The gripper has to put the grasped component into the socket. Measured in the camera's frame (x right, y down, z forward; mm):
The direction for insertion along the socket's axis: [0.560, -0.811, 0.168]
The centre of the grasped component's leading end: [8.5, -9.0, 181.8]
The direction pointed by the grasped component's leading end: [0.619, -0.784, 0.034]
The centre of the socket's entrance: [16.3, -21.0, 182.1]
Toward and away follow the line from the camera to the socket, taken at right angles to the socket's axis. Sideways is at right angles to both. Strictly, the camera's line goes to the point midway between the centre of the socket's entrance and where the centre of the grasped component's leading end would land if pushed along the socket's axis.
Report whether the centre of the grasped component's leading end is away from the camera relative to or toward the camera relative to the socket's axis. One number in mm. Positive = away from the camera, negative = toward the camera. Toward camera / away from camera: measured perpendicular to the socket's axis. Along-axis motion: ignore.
+2.2

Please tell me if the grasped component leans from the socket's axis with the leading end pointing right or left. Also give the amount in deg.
Right, 4°

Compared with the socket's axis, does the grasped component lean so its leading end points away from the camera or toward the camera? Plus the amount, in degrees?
Toward, 8°
